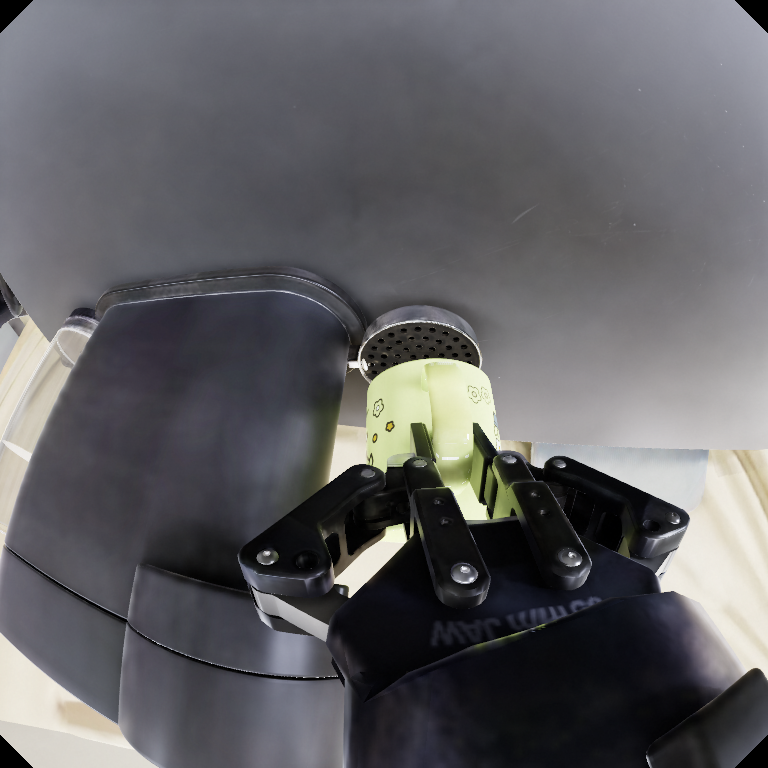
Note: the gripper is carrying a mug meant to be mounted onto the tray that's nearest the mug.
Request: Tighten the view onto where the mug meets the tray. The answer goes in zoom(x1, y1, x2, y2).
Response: zoom(260, 250, 560, 550)
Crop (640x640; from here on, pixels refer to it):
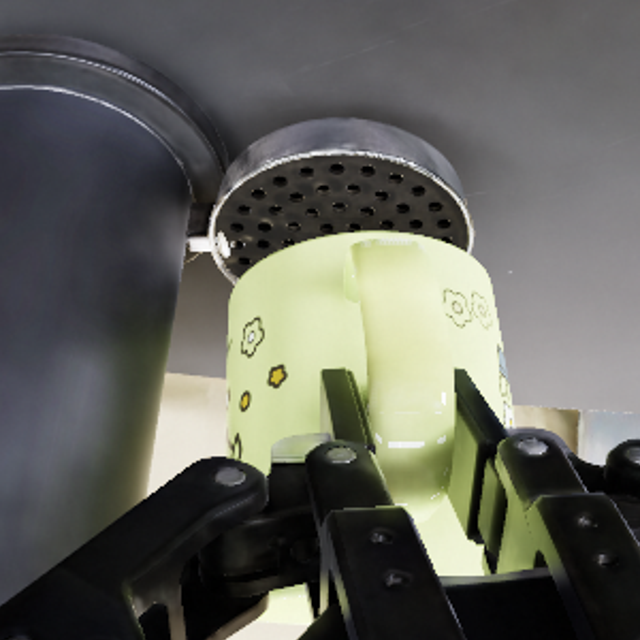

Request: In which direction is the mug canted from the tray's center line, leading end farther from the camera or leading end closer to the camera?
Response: closer

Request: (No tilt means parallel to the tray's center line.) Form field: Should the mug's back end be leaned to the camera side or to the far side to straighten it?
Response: The back end should be leaned 4° to the camera side.

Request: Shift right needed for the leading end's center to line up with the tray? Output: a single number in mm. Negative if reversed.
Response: -10.4

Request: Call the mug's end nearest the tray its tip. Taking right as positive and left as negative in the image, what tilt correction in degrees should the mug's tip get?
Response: 4°

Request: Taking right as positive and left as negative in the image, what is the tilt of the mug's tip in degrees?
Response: -4°

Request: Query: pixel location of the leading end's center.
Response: (360, 303)

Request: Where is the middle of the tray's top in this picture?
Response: (329, 246)

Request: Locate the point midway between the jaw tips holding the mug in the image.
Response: (390, 408)

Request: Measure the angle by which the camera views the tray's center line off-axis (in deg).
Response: 52°

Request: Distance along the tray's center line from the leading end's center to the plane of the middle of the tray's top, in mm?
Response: 23.4 mm

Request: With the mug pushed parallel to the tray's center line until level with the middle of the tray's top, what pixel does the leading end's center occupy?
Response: (360, 245)
